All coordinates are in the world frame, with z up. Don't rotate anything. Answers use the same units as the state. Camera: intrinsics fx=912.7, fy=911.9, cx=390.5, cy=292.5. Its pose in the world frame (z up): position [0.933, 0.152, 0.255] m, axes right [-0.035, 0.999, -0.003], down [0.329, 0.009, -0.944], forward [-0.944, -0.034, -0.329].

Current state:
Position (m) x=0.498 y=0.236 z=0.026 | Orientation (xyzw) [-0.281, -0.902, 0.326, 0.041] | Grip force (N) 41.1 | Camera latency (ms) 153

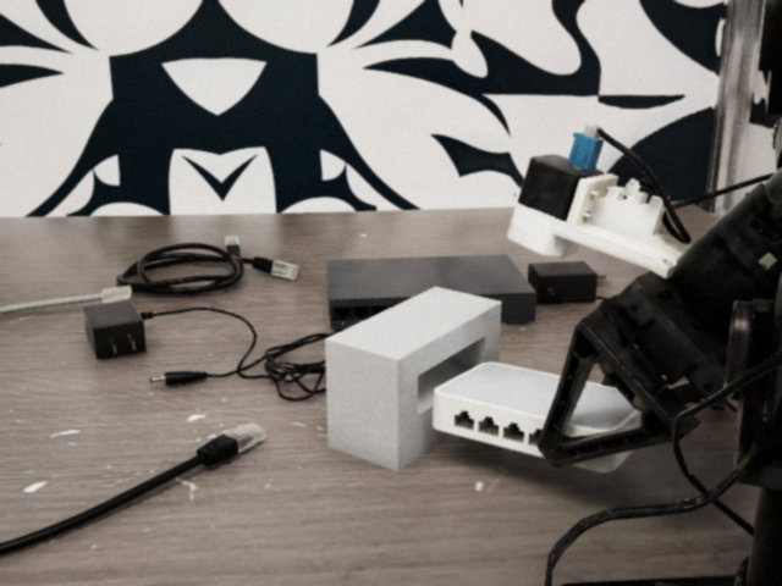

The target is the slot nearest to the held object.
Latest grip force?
41.1 N
